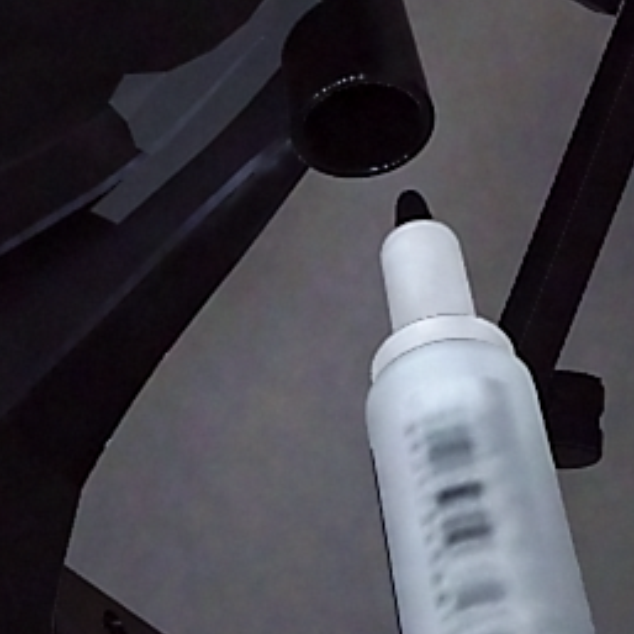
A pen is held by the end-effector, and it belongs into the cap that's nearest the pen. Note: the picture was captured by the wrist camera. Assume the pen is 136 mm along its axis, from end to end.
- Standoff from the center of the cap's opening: 7.2 mm
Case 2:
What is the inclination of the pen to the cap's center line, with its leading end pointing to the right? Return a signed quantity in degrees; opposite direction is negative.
1
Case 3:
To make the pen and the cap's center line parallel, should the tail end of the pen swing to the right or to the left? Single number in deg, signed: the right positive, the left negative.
1
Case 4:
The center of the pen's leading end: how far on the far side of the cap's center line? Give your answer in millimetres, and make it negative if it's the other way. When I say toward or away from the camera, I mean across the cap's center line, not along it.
2.5
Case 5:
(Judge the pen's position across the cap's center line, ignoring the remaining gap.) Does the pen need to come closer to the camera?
Yes.
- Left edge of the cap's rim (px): (303, 142)
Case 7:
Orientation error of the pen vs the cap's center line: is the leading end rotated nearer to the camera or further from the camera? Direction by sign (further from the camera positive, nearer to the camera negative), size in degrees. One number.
5
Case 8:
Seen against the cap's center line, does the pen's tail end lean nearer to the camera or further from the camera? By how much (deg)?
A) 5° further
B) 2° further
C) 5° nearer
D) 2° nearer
C
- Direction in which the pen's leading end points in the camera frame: [-0.12, -0.68, 0.73]
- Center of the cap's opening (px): (363, 129)
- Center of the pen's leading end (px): (408, 193)
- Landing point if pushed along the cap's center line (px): (396, 140)
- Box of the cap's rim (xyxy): [303, 85, 422, 171]
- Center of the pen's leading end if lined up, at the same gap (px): (374, 182)
